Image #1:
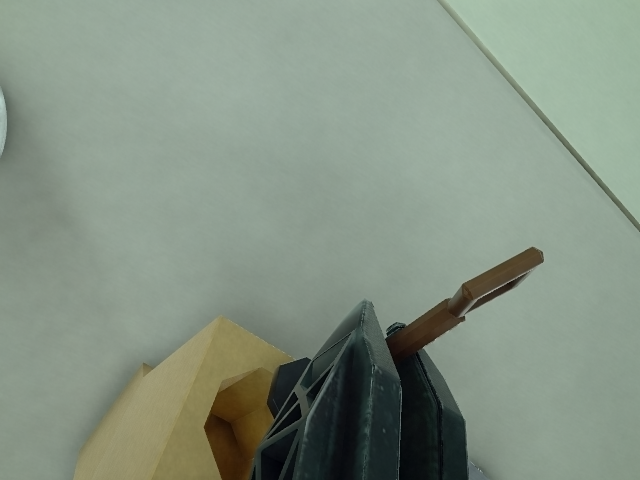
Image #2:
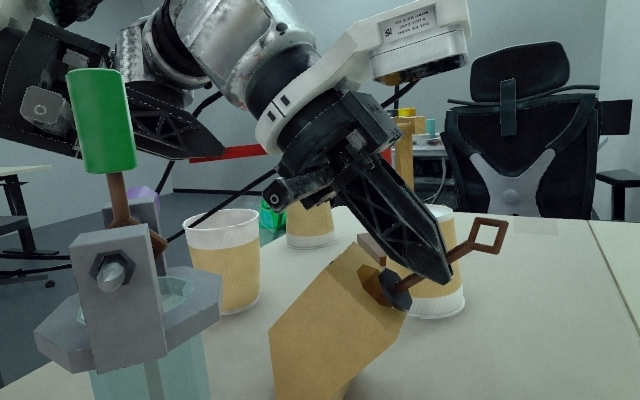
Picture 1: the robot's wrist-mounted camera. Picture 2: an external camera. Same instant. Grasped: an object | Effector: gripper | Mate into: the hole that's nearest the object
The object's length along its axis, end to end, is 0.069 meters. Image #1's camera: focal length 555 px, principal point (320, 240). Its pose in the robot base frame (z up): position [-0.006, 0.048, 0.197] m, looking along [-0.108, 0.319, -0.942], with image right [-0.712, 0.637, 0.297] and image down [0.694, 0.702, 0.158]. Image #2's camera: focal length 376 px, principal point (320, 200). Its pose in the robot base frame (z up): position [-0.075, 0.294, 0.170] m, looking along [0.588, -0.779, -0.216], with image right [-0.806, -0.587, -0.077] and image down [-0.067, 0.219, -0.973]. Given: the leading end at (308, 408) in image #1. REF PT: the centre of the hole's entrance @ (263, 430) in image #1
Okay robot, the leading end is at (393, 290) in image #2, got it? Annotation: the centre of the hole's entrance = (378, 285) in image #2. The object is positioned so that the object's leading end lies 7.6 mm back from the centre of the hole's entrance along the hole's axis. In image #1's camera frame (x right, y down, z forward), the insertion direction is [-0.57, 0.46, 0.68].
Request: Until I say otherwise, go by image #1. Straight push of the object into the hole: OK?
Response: No. Tilt the object's back end 7° down in the image and 8° closer to the camera, pivoting on its leading end. Move the object 9 mm closer to the camera. Then guide it straight in.
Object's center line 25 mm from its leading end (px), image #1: (376, 363)
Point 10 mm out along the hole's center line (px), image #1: (285, 420)
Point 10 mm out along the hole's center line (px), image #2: (389, 274)
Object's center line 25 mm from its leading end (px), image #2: (430, 268)
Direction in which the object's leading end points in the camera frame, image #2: [-0.69, 0.57, 0.45]
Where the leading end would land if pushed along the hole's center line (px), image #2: (384, 299)
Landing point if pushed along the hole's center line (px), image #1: (292, 416)
